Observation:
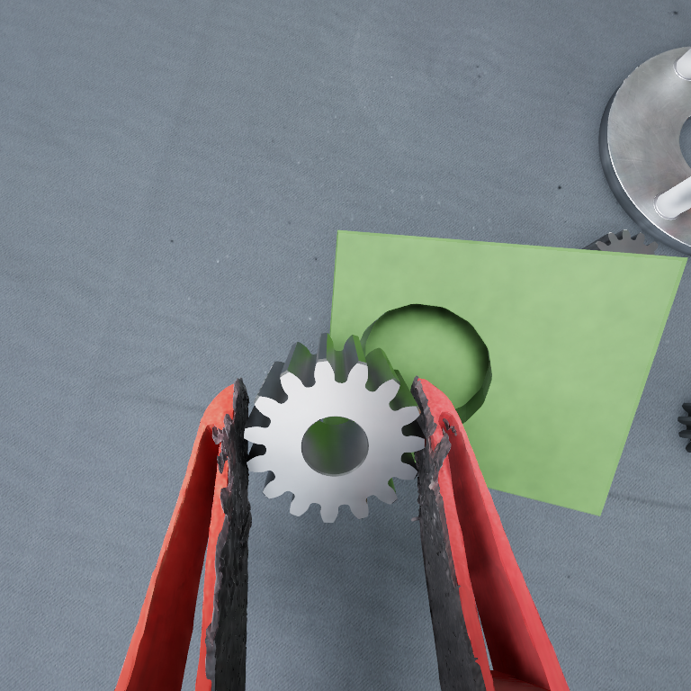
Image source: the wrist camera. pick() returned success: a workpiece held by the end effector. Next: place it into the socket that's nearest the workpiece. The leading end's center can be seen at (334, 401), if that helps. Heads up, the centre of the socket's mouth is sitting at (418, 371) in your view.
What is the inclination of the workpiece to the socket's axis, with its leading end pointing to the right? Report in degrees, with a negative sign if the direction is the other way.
-20
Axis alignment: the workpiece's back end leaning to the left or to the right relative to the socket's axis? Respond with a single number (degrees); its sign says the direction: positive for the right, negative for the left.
20
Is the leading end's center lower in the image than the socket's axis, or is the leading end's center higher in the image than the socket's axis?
Lower
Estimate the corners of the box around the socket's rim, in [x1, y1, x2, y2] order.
[354, 303, 491, 433]
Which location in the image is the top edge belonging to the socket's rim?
(422, 303)
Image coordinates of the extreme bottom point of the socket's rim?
(415, 433)
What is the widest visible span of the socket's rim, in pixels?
138
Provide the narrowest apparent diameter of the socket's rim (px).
128
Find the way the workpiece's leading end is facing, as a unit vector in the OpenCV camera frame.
[-0.04, -0.26, 0.96]
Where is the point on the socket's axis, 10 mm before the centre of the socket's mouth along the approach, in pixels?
(415, 381)
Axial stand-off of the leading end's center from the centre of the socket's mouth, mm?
18.6 mm
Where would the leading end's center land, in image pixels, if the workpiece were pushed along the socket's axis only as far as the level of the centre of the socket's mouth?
(352, 380)
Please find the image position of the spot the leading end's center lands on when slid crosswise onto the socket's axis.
(411, 392)
